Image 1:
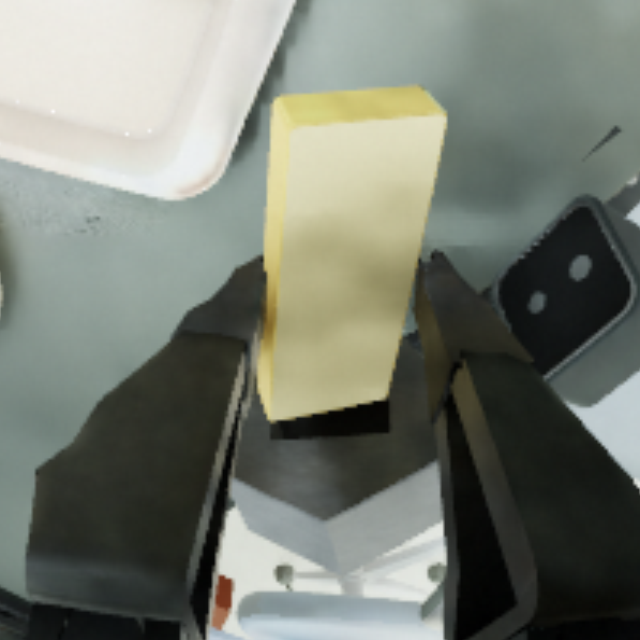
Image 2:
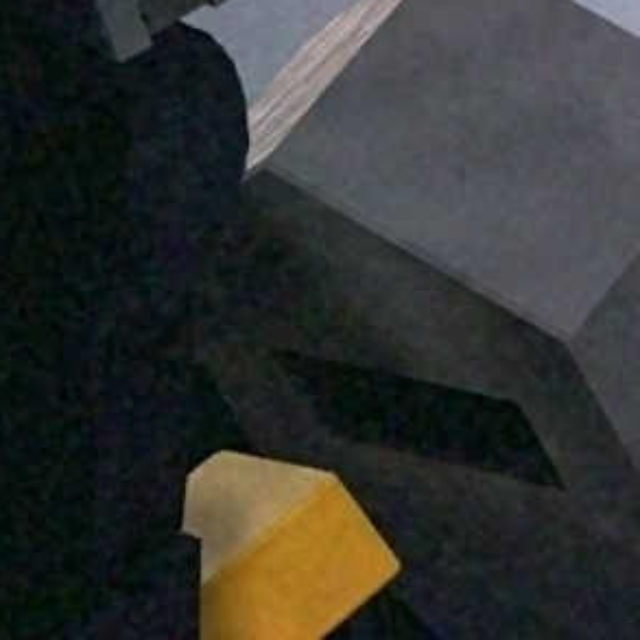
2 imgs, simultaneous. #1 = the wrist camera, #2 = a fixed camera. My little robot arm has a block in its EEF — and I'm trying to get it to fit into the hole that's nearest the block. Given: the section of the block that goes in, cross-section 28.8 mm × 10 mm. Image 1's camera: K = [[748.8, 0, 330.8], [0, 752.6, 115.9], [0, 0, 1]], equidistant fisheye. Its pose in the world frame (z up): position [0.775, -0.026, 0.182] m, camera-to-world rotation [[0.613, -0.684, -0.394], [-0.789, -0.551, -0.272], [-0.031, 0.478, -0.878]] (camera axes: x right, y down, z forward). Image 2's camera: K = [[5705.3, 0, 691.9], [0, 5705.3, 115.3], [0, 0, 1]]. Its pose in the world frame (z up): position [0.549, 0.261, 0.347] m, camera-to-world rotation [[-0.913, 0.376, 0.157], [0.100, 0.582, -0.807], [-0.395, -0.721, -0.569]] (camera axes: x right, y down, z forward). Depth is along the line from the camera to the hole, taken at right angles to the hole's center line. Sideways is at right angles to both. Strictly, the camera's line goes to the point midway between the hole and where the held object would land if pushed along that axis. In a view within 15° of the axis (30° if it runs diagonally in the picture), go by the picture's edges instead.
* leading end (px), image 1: (322, 395)
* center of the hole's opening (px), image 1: (330, 420)
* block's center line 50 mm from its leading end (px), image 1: (345, 230)
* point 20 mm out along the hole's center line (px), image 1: (316, 367)
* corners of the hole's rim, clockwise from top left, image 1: (273, 407), (389, 399), (390, 432), (269, 440)
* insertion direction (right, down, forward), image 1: [0.16, 0.87, 0.47]
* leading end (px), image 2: (311, 505)
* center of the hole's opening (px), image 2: (416, 417)
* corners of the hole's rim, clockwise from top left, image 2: (267, 346), (516, 401), (569, 491), (321, 433)
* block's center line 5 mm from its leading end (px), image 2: (266, 543)
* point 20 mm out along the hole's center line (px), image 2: (277, 589)
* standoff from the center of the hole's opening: 13 mm
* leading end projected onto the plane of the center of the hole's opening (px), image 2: (401, 396)
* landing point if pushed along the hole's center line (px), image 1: (331, 428)
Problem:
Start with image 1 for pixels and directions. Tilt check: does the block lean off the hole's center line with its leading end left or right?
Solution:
left
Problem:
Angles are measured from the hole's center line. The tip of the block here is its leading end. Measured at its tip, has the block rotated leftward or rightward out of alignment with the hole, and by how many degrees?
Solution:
Leftward, 14°
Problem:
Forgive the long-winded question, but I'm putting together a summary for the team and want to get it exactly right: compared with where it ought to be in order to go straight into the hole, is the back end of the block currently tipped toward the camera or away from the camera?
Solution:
Toward
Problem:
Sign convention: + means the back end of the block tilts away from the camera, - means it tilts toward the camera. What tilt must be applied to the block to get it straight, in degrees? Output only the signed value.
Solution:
+5
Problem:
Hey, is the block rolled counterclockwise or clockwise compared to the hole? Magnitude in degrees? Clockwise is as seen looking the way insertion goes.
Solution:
counterclockwise, 20 degrees
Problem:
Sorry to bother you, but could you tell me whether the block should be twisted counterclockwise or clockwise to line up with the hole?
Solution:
Clockwise
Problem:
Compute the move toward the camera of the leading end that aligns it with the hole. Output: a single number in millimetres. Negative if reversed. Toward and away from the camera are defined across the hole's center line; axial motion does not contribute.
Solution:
-3
